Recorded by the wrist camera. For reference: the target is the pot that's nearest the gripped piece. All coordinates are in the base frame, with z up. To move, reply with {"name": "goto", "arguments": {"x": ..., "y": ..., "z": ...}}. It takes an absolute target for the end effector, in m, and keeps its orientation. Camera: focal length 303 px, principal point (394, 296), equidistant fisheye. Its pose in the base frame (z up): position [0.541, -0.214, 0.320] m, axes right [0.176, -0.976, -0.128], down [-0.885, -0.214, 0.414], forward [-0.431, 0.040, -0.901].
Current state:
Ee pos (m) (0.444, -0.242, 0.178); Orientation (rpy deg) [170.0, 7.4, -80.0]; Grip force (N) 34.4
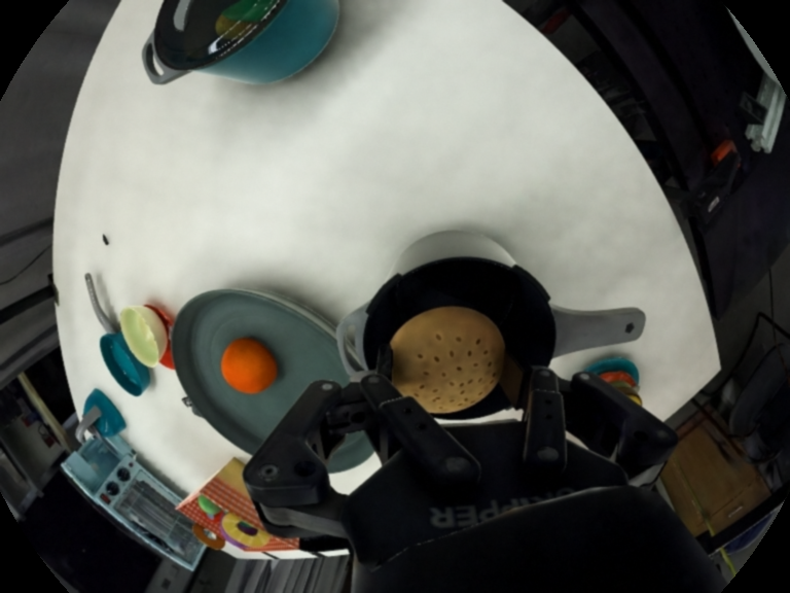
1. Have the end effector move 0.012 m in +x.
{"name": "goto", "arguments": {"x": 0.456, "y": -0.242, "z": 0.178}}
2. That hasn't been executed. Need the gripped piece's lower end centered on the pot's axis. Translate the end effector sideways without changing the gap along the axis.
{"name": "goto", "arguments": {"x": 0.448, "y": -0.250, "z": 0.178}}
